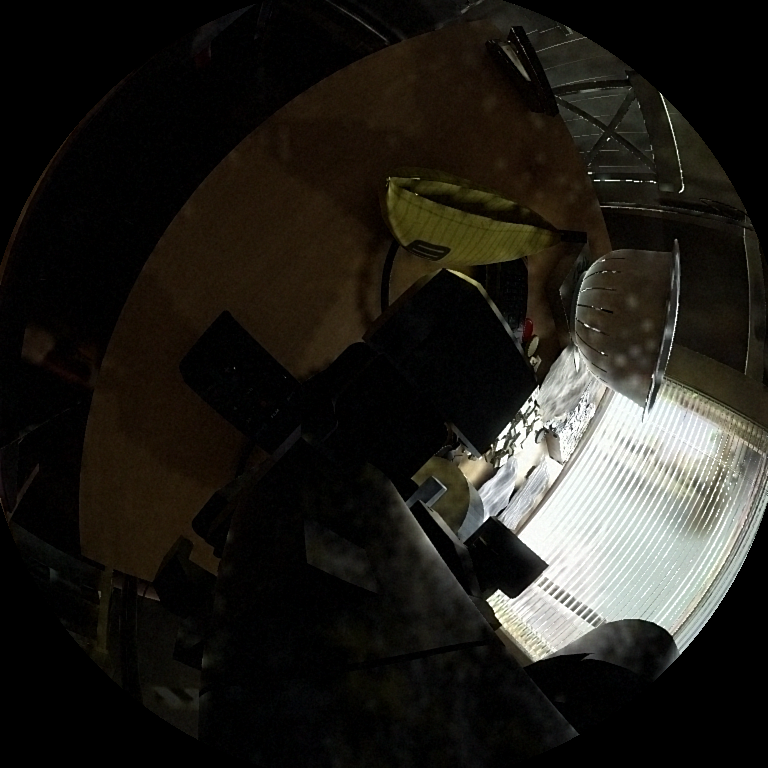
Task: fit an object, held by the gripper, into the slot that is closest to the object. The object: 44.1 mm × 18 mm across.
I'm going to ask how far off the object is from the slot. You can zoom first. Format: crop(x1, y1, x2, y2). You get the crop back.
crop(170, 350, 470, 650)
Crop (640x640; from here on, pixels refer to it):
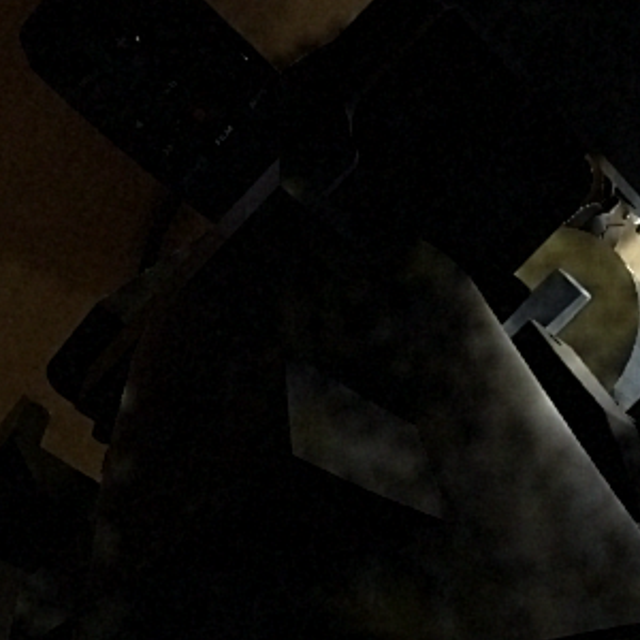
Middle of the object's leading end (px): [482, 324]
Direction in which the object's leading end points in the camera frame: [0.62, 0.66, 0.43]
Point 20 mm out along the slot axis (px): [502, 306]
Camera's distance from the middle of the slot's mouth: 21.9 cm
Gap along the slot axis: 3.7 mm
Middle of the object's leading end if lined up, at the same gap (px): [523, 322]
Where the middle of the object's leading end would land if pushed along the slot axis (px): [487, 327]

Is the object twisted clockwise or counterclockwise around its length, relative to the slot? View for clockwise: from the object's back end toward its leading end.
Counterclockwise

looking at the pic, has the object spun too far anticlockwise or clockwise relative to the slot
anticlockwise

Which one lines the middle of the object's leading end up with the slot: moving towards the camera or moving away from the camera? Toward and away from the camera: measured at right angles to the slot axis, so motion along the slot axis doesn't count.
Towards

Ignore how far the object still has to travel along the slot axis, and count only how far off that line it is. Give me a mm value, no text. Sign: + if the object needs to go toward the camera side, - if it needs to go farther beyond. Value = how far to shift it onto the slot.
14.2

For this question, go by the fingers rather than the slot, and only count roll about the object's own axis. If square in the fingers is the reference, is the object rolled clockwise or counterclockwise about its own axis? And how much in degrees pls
Counterclockwise, 5°

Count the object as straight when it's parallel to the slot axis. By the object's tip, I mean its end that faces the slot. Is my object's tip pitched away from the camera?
No.

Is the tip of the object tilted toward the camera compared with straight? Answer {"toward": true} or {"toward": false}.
{"toward": true}

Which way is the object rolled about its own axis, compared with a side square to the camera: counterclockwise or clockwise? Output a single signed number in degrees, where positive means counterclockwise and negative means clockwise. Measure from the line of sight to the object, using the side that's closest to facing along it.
-11
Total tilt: 10°
